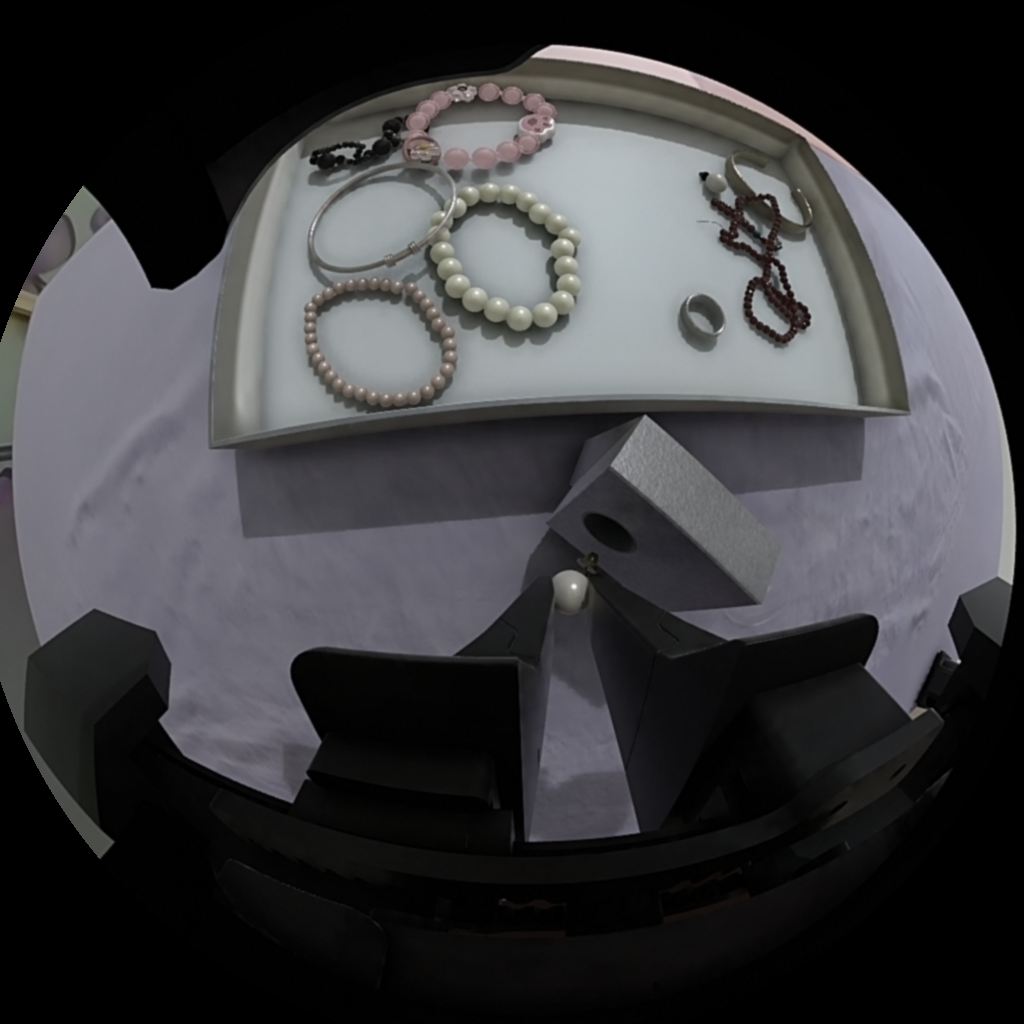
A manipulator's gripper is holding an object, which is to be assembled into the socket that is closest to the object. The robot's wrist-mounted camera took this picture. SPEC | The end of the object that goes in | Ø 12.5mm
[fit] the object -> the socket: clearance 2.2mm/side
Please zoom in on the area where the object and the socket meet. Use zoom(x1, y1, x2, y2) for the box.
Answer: zoom(470, 460, 640, 630)
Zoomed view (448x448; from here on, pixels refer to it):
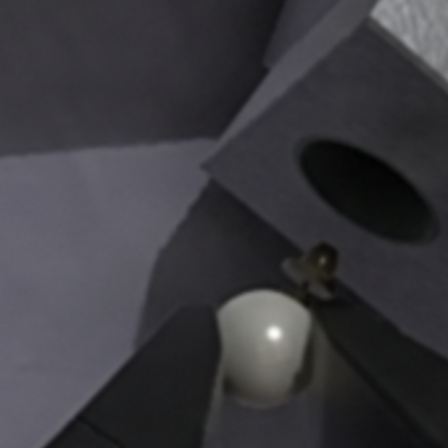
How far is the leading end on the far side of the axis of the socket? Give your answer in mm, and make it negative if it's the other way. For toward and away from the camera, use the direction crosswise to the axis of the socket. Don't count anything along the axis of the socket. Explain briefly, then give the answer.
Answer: Leading end at x=331, y=246, socket at x=364, y=192
Gap along the axis ≈ 5.0 mm
Pushed straight in, it lands at x=353, y=213
Its miss has a component of 23.3 px further from the camera
Scale that way ≈ 3.71 px/mm
Offset = 23.3 / 3.71 = 6.3 mm
So: 6.3
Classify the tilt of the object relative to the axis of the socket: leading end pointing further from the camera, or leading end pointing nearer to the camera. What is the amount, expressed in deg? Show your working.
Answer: If it were straight, the object would be seen about 68° from end-on
It's seen about 75° from end-on
Its rear end leans 75 - 68 = 7° further from the camera, so its leading end points nearer to the camera
So: 7° nearer
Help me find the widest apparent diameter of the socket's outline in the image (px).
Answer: 153
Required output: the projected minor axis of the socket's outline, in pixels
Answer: 66
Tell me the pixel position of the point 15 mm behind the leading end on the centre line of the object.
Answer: x=257, y=356
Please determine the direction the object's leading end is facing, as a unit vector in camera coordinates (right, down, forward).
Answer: [0.58, -0.78, 0.22]
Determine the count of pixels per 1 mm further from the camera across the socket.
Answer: 3.9
